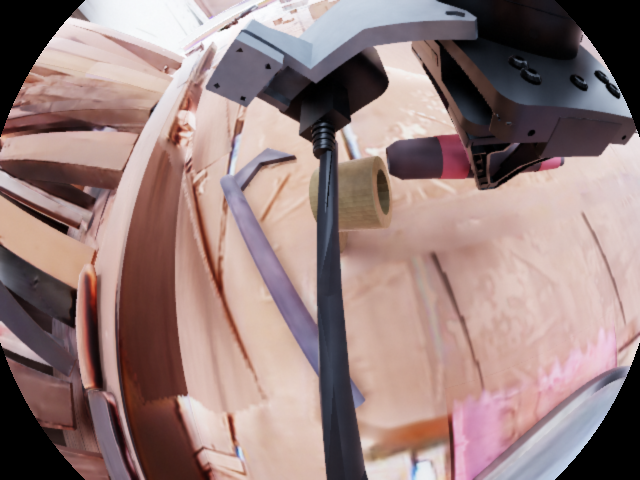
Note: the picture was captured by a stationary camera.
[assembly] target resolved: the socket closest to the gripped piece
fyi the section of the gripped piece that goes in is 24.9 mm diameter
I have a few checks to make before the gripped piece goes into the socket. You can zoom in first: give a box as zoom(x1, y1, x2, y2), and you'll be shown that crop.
zoom(320, 40, 590, 310)
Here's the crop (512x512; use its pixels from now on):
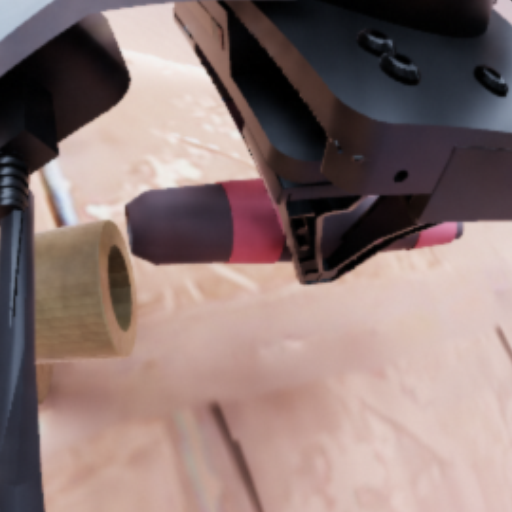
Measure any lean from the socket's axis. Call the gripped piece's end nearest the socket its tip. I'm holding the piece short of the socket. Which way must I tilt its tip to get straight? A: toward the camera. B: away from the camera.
B
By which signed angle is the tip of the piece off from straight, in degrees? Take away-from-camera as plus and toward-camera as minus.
-17°
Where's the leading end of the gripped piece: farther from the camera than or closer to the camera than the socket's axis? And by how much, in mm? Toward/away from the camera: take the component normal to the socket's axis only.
Hard to tell from this view: probably between 10 mm closer and 1 mm farther. A closer look or another angle would help.
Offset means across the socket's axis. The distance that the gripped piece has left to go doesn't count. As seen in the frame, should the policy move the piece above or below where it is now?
Below
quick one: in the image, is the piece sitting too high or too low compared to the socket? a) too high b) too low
a
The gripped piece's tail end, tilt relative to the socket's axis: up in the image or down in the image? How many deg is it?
Down, 2°
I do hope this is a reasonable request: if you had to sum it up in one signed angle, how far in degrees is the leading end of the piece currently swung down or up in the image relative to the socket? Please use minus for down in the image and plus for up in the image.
+2°
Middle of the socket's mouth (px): (121, 288)
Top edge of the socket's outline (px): (114, 244)
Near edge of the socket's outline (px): (109, 292)
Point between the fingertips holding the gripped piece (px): (302, 241)
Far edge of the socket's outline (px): (130, 284)
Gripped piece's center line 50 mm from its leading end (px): (276, 220)
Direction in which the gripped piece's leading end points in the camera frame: [-0.97, 0.08, 0.24]
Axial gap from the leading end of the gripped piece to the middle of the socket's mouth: 6 mm
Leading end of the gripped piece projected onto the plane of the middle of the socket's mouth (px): (111, 232)
